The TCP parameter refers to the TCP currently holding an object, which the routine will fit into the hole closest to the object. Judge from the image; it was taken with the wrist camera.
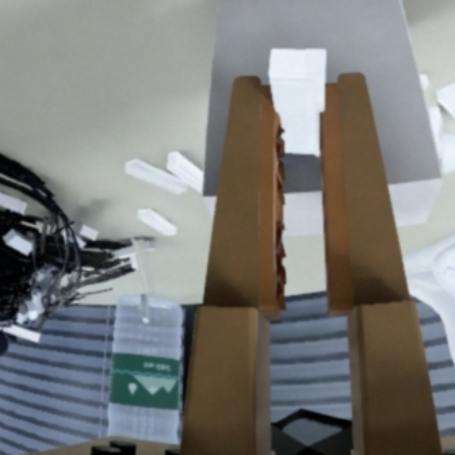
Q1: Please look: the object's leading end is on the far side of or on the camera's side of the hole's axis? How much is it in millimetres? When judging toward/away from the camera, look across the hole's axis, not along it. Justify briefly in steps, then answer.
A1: Leading end at (302, 144), hole at (294, 148)
Gap along the axis ≈ 7.7 mm
Pushed straight in, it lands at (305, 162)
Its miss has a component of 14.8 px towards the camera
Scale that way ≈ 4.32 px/mm
Offset = 14.8 / 4.32 = 3.4 mm
Answer: Camera's side, 3.4 mm

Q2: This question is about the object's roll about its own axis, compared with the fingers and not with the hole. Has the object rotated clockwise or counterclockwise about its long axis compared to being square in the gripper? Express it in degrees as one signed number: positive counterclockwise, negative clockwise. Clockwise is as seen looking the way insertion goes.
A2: -5

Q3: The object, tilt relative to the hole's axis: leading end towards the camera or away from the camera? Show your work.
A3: If it were straight, the object would be seen about 29° from end-on
It's seen about 21° from end-on
Its rear end leans 29 - 21 = 8° towards the camera, so its leading end points away from the camera
Answer: Away

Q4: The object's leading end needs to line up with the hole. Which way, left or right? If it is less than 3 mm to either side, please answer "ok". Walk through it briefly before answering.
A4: Leading end at (302, 144), hole at (294, 148)
Gap along the axis ≈ 7.7 mm
Pushed straight in, it lands at (305, 162)
Its miss has a component of 9.1 px right
Scale that way ≈ 4.98 px/mm
Offset = 9.1 / 4.98 = 1.8 mm
Answer: ok

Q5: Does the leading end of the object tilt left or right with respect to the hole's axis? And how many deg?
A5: Left, 1°

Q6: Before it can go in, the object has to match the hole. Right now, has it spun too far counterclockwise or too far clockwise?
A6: clockwise
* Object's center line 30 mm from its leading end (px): (297, 66)
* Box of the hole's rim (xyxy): [269, 132, 319, 165]
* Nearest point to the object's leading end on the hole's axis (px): (291, 130)
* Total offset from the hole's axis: 3.9 mm
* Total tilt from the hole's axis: 8°
